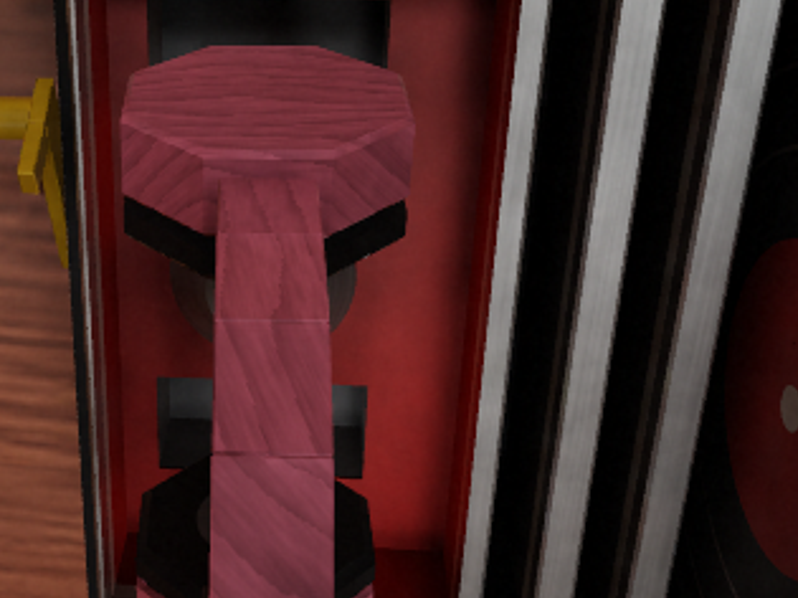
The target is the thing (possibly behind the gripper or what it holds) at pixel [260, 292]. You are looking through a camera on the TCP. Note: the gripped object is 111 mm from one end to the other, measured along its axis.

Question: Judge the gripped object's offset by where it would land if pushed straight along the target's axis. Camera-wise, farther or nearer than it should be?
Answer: Nearer
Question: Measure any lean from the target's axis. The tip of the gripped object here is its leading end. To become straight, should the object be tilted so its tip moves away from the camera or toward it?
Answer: It should be tilted so its tip moves away from the camera.
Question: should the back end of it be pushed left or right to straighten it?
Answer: left
